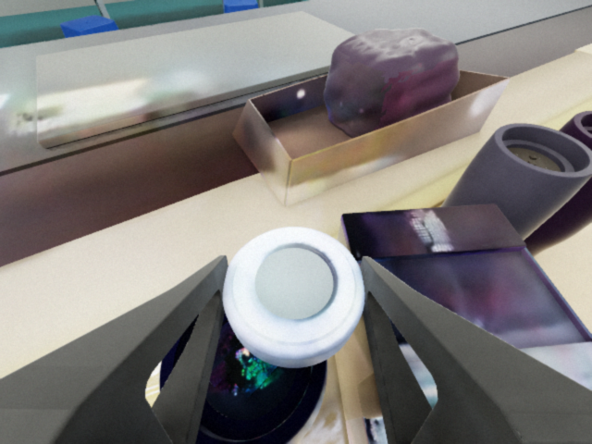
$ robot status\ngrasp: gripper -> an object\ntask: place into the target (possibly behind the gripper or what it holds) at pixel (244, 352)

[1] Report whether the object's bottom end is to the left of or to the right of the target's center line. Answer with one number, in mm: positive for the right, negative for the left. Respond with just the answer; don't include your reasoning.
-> +27.3
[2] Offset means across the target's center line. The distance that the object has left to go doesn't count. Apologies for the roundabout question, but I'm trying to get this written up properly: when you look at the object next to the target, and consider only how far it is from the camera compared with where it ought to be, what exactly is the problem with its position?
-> It's too far from the camera
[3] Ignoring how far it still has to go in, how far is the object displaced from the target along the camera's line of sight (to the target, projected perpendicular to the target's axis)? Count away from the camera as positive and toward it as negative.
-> +14.1 mm
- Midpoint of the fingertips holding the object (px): (294, 266)
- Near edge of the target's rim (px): (258, 438)
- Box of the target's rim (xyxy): [173, 288, 312, 441]
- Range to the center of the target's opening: 13.5 cm
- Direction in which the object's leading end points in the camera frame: [-0.01, 0.65, 0.76]
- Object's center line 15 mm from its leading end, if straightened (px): (293, 280)
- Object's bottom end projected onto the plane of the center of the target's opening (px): (293, 306)
